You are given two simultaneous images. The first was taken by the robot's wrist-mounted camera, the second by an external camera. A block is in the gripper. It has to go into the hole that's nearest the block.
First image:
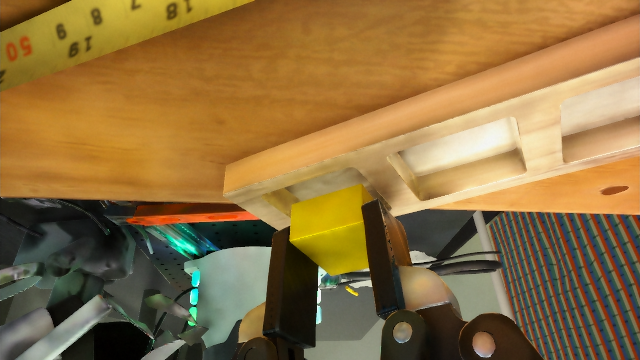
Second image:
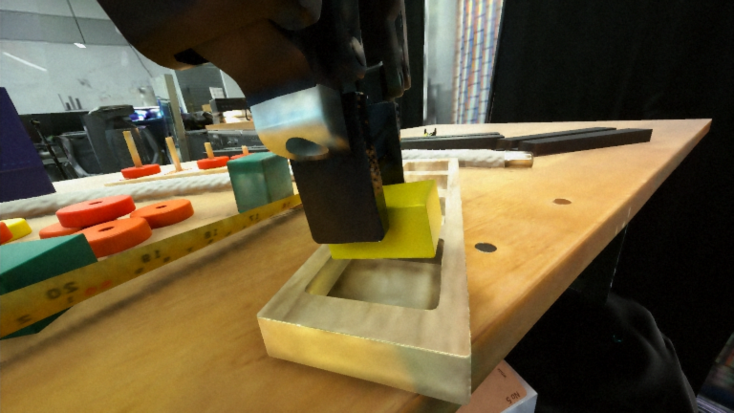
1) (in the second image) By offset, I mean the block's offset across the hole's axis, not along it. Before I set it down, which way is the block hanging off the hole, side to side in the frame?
Right

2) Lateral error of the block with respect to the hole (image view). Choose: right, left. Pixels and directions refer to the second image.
Right

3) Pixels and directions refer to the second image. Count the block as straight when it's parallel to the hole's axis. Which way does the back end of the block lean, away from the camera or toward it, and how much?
Away from the camera, 3.8 degrees.

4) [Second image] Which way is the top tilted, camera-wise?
Away from the camera.

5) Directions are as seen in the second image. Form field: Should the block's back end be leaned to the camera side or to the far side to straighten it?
The back end should be leaned 3.8° to the camera side.

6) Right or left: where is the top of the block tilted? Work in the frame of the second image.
left

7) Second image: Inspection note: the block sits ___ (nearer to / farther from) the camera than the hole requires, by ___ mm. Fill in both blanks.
Farther from, 4.7 mm

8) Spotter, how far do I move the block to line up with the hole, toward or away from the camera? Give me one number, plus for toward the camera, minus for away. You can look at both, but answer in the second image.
+4.7 mm
